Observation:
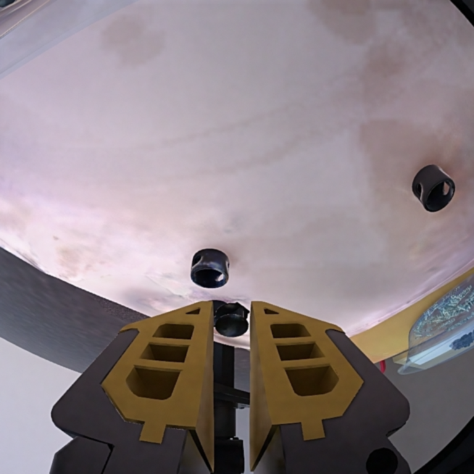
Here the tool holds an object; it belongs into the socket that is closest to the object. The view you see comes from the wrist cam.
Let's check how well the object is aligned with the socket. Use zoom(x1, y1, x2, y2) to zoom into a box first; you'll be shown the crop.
zoom(150, 220, 290, 360)
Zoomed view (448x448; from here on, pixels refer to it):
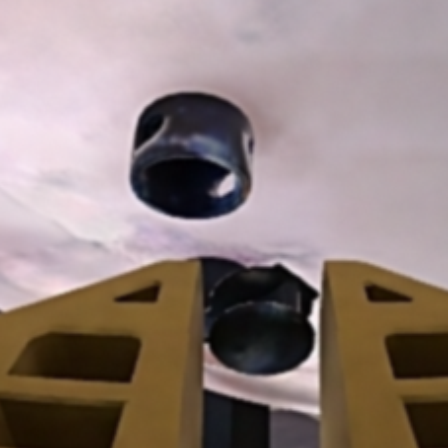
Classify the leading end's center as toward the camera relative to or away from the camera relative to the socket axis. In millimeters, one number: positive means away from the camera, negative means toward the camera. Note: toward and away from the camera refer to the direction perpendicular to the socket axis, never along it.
6
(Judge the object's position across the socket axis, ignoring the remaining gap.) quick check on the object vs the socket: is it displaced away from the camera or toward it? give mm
away from the camera, 6 mm
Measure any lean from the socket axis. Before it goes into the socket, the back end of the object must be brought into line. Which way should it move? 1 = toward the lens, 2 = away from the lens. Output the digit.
2
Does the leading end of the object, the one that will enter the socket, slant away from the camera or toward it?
away
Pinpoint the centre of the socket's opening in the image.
(189, 188)
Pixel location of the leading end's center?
(261, 300)
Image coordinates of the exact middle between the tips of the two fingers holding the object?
(261, 284)
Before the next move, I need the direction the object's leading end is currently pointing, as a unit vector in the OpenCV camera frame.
[-0.01, -0.49, 0.87]
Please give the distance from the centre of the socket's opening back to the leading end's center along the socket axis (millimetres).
13 mm
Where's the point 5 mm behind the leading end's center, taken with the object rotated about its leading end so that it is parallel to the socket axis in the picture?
(261, 335)
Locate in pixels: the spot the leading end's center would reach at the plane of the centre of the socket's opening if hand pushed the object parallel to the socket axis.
(263, 217)
